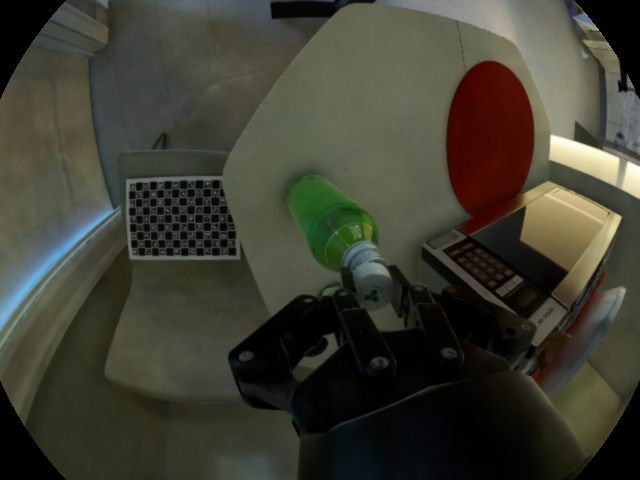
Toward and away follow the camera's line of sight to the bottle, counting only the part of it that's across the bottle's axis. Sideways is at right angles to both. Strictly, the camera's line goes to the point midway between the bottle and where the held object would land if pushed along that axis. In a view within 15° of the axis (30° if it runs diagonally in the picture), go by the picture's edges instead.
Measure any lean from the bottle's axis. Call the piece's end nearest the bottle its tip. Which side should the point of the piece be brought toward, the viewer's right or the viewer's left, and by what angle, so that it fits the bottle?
The viewer's left, 9.3°
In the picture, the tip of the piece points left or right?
right
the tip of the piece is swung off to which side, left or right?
right
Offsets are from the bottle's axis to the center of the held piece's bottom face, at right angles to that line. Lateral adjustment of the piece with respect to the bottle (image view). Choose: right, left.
Right
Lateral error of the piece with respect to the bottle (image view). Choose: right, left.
Left
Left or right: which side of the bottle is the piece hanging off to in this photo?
left
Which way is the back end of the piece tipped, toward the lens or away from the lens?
Toward the lens
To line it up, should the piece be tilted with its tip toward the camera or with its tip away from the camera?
Tilt it 16.5° with its tip toward the camera.
